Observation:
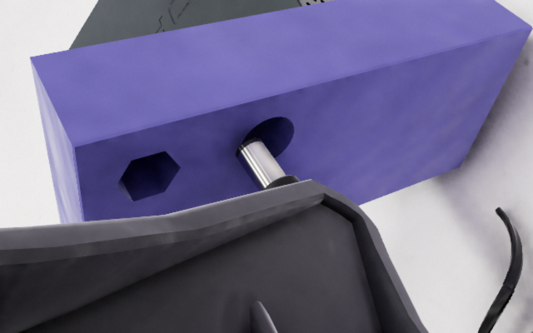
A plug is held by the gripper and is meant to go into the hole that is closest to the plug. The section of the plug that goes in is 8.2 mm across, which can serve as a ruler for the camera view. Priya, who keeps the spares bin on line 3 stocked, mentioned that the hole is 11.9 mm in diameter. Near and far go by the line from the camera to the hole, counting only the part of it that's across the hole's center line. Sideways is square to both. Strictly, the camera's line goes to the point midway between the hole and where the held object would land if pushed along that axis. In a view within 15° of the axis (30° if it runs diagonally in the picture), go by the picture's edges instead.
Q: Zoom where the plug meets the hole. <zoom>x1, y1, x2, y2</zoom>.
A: <zoom>140, 50, 310, 220</zoom>
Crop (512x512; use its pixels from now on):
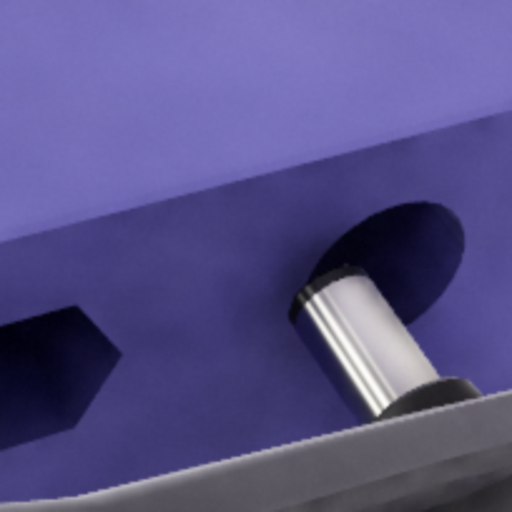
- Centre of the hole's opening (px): (384, 276)
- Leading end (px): (324, 292)
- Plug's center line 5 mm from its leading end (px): (367, 354)
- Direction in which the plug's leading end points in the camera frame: [-0.52, -0.75, 0.42]
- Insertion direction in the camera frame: [-0.49, -0.66, 0.56]
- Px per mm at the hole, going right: 15.9
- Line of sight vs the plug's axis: 63°
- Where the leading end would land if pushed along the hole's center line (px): (312, 276)
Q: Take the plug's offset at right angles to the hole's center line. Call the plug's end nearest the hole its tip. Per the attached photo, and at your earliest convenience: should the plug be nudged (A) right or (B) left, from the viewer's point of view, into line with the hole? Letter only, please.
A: A
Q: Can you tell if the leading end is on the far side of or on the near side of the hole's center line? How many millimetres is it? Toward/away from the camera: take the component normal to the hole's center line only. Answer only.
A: 5 mm to the near side
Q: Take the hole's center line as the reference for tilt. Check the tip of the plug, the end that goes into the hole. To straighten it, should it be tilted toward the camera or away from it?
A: Away from it
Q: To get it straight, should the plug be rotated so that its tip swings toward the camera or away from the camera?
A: Away from the camera
